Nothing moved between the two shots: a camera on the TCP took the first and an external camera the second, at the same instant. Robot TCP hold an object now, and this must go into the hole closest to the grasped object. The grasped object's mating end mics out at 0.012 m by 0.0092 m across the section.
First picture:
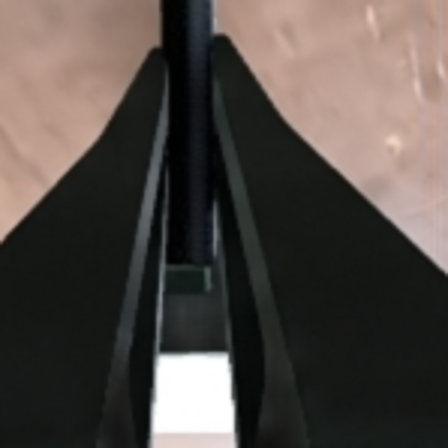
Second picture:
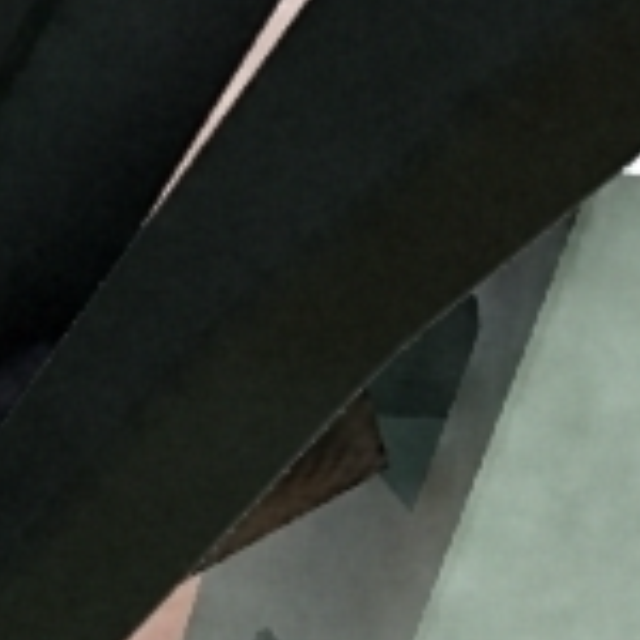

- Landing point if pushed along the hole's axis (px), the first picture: x=190, y=259
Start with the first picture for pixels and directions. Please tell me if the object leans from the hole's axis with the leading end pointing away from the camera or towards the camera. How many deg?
35 degrees towards
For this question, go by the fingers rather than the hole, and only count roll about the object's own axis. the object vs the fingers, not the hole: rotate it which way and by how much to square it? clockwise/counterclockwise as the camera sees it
counterclockwise, 7°
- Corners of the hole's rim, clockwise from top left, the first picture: x=156, y=227, x=207, y=226, x=211, y=293, x=156, y=295
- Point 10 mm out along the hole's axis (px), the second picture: x=234, y=356
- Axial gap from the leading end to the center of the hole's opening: 3.9 mm
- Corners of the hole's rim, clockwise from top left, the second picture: x=393, y=213, x=488, y=308, x=412, y=514, x=327, y=414
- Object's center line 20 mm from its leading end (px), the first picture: x=189, y=142
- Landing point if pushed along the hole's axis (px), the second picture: x=389, y=349
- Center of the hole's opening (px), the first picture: x=182, y=259
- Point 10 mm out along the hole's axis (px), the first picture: x=182, y=231
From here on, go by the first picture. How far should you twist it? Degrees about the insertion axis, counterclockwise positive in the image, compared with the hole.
+9
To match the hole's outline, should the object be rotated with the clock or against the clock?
against
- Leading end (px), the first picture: x=190, y=248
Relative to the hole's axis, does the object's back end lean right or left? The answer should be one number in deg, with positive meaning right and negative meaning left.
-1
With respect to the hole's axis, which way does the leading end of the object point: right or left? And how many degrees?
1 degree right
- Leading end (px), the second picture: x=328, y=345
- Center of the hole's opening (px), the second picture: x=402, y=364
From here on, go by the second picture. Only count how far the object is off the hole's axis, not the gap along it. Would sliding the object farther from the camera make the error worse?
Yes
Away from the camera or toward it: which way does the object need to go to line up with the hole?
toward
